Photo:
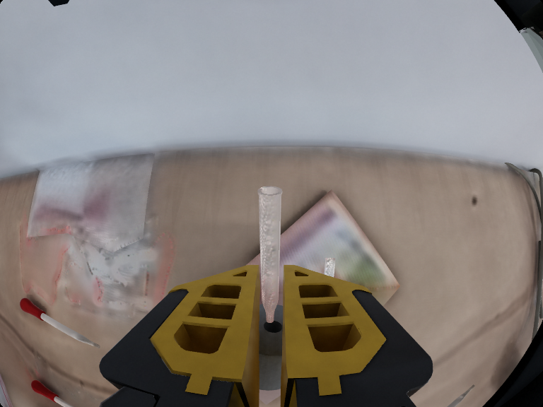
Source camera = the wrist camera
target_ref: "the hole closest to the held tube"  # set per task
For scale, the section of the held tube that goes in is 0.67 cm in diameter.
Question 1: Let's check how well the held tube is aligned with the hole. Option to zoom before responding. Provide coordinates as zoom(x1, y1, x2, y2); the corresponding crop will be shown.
zoom(230, 250, 330, 350)
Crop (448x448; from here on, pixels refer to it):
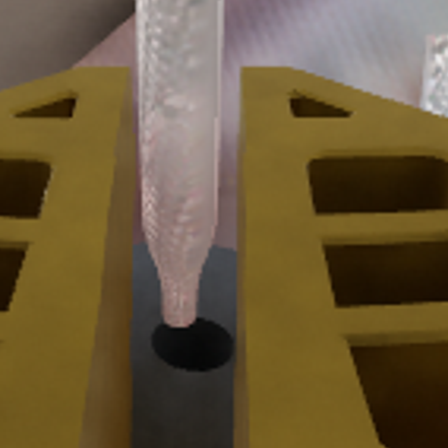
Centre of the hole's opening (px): [192, 343]
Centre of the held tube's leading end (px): [179, 314]
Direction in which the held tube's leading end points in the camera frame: [0.00, 0.90, 0.43]
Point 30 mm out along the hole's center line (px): [234, 90]
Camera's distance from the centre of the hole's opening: 10.9 cm
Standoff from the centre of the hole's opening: 2 mm
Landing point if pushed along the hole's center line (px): [176, 331]
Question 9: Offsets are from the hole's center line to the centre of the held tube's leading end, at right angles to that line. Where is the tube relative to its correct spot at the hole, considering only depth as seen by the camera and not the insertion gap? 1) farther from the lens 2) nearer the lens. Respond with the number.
1
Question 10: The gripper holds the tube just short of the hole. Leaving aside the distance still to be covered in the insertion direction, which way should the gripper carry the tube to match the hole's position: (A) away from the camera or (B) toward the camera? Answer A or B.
B
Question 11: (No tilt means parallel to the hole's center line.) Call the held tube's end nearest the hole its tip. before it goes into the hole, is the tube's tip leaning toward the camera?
no
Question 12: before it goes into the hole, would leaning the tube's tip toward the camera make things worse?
no
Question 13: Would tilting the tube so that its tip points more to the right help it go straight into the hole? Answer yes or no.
no
